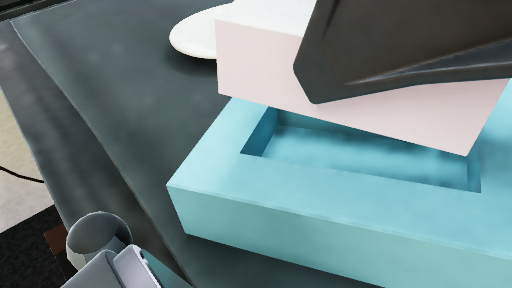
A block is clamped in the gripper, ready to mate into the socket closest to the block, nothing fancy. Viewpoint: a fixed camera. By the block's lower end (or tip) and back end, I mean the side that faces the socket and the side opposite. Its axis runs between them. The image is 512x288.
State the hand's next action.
Tilt the block's back end 9° left, pivoting on its lower end. Shift the block 4.4 mm right and 0.8 mm towards the camera. Then guide it straight in.
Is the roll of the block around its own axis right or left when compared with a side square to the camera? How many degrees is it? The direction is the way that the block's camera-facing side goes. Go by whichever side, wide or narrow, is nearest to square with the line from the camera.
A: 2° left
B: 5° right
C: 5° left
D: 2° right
C
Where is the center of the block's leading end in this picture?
(344, 90)
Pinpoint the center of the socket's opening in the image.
(357, 134)
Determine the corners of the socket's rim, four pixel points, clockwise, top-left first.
(274, 95), (476, 115), (481, 193), (239, 153)
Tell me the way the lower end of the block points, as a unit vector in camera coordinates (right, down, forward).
[-0.02, 0.74, 0.68]
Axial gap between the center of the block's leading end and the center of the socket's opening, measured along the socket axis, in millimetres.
16.8 mm
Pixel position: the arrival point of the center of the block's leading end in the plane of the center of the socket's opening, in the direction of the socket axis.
(343, 132)
